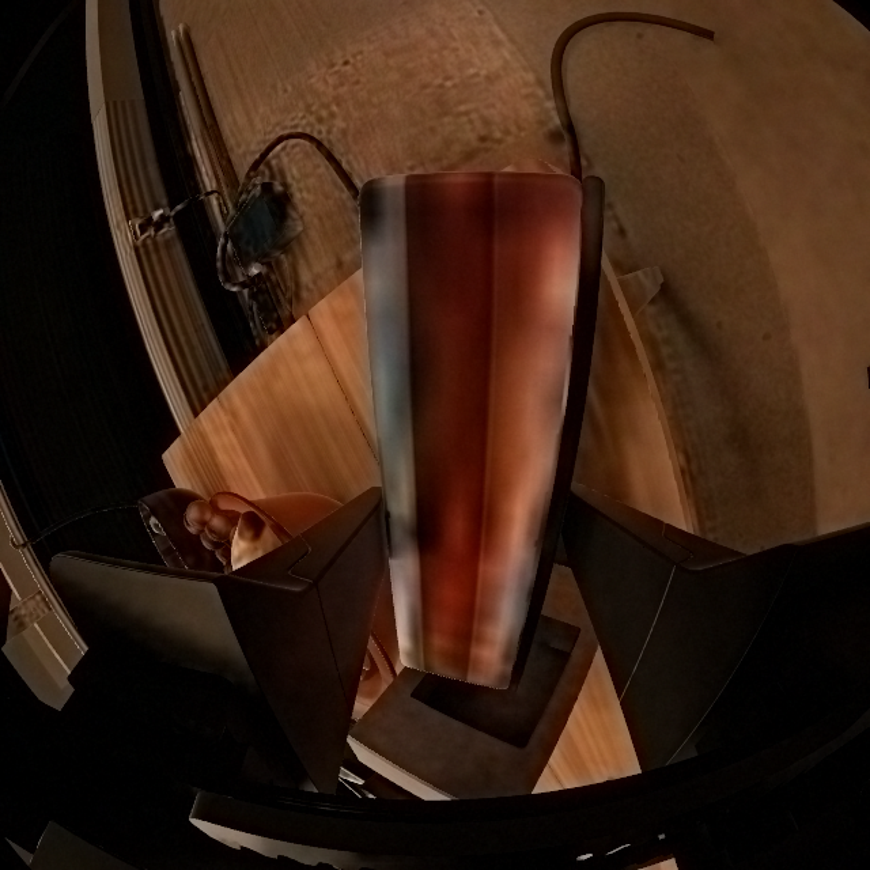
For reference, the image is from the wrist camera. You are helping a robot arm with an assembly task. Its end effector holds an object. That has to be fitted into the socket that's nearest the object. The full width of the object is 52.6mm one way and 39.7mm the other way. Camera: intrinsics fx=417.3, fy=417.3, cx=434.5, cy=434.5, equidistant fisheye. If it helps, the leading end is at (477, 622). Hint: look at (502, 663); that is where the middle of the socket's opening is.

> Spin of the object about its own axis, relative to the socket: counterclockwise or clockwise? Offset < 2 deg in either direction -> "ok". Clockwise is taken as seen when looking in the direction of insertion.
counterclockwise
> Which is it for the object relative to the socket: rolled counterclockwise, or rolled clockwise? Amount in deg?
counterclockwise, 14 deg
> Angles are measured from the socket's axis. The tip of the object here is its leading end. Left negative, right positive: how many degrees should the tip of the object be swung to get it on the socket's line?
2°
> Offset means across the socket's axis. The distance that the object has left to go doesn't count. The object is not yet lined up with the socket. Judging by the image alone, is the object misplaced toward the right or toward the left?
Toward the left
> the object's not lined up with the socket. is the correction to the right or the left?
to the right
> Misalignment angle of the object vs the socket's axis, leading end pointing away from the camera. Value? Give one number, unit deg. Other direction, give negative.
+1
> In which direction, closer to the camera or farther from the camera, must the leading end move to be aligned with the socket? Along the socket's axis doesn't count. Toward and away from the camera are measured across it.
closer
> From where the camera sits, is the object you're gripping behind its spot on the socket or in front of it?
Behind
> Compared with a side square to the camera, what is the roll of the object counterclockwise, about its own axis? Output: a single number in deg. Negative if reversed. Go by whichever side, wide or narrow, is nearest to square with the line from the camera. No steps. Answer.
-9
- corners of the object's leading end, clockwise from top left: (446, 563), (539, 581), (516, 694), (401, 667)
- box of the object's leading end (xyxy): [401, 563, 539, 694]
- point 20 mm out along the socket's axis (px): (507, 632)
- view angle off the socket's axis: 31 deg
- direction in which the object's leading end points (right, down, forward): [0.01, 0.88, 0.48]
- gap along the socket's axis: 7.7 mm
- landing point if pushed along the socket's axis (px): (477, 634)
